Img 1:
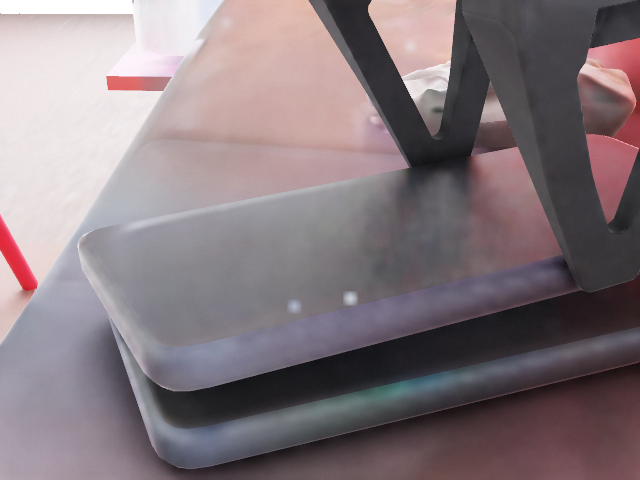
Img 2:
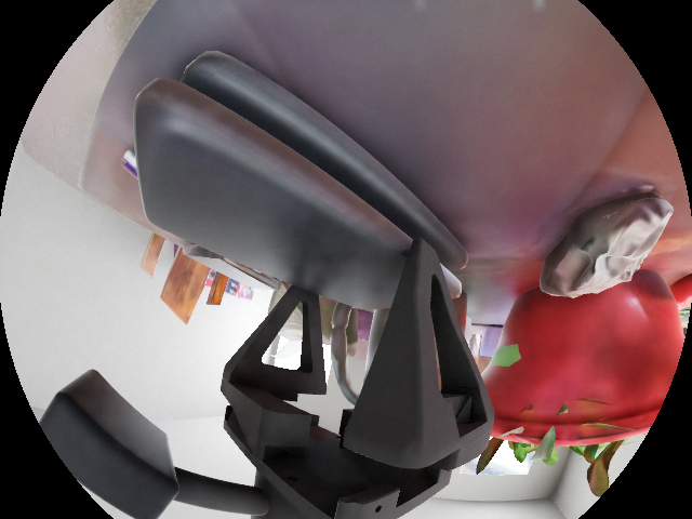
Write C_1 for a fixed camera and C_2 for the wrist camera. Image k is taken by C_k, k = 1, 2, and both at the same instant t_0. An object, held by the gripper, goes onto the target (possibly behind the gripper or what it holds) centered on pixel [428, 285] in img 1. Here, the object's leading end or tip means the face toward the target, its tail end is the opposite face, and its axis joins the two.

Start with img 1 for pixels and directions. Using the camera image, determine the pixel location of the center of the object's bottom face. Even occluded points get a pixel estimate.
(417, 255)
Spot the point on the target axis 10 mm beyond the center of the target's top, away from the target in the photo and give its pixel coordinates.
(429, 253)
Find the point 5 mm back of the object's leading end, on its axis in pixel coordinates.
(416, 237)
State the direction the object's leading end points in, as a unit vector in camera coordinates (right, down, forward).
[0.08, 0.92, 0.38]
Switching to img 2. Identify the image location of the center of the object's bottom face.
(308, 241)
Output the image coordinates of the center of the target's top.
(328, 220)
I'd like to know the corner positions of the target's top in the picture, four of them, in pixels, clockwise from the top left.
(186, 55), (471, 269), (376, 278), (164, 175)
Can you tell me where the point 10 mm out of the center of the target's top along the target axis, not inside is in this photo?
(324, 239)
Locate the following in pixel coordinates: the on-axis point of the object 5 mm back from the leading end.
(306, 250)
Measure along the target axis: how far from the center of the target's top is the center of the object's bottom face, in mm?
12.6 mm
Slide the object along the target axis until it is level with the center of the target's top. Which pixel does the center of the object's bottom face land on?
(315, 217)
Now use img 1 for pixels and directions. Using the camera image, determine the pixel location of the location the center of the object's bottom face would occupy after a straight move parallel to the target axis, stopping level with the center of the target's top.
(415, 296)
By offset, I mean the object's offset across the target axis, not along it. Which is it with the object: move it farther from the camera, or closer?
Move it farther from the camera, 6.0 mm.
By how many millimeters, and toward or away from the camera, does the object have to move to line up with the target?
6.0 mm away from the camera.
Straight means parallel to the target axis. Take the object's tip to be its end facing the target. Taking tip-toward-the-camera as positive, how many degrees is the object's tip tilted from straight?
5.5 degrees
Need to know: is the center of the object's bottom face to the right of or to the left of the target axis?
Left
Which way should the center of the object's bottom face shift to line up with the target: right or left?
Right
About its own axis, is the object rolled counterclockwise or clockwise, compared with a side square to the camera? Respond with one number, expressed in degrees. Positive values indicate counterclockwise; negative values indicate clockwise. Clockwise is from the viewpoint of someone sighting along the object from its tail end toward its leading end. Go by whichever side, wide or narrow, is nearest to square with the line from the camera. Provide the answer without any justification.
23.4
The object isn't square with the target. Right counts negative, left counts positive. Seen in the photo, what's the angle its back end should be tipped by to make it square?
-4.5°
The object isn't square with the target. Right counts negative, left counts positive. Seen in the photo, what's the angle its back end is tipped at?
4.5°
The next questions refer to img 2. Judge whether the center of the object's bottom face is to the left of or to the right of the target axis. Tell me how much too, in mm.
6.8 mm left
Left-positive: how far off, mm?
6.8 mm
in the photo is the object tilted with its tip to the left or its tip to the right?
left
